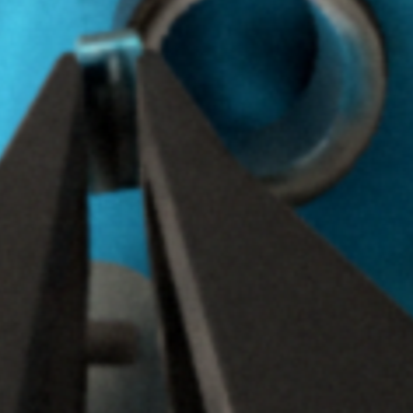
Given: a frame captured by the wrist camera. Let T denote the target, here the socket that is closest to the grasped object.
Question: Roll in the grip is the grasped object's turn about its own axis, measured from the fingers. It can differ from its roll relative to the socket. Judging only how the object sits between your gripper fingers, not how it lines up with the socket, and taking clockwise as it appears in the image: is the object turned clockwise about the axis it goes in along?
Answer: No
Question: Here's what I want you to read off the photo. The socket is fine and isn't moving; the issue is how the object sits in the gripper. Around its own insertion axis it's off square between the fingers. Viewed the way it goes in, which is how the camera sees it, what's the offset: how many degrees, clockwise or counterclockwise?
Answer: 7 degrees counterclockwise
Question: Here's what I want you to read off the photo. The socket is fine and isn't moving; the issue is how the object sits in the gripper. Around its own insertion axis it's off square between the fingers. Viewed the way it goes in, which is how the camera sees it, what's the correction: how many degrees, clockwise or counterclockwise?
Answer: 7 degrees clockwise
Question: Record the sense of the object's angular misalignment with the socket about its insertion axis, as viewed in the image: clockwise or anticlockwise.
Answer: anticlockwise
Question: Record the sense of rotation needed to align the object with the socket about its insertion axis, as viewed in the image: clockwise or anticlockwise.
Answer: clockwise
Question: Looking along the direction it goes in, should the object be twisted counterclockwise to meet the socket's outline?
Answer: No.
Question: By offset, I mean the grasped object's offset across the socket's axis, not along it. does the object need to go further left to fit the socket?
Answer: yes
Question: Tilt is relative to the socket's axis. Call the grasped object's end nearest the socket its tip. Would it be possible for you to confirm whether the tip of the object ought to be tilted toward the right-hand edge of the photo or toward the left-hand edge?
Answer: It ought to be tilted toward the left-hand edge.
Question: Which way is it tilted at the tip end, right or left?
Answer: right
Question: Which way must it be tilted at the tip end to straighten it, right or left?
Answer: left
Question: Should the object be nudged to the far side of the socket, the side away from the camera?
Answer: No
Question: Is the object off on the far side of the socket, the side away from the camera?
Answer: Yes
